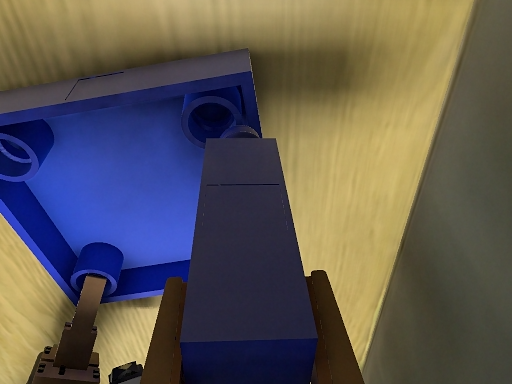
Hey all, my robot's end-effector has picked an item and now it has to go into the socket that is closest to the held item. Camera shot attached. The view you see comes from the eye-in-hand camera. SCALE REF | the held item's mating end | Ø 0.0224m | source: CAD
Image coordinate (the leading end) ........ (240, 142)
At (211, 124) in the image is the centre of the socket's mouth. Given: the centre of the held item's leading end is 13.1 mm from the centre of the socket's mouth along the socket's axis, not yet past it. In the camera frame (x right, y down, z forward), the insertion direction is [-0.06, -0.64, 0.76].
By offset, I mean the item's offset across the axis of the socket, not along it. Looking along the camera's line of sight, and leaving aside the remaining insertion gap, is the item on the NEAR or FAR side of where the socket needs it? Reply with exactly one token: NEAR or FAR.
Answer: FAR

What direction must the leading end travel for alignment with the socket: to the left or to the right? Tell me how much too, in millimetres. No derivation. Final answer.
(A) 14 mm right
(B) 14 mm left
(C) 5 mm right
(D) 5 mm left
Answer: B

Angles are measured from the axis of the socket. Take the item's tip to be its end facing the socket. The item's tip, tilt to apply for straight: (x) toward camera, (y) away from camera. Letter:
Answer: x

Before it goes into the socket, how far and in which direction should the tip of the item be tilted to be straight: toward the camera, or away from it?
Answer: 7° toward the camera

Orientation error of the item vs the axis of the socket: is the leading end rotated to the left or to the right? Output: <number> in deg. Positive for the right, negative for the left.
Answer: 1

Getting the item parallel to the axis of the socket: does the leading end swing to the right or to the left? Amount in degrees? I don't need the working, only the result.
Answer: left, 1 deg
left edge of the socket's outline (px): (187, 124)
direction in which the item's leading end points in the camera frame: [-0.05, -0.55, 0.83]
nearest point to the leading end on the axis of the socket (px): (211, 137)
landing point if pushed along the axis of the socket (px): (239, 129)
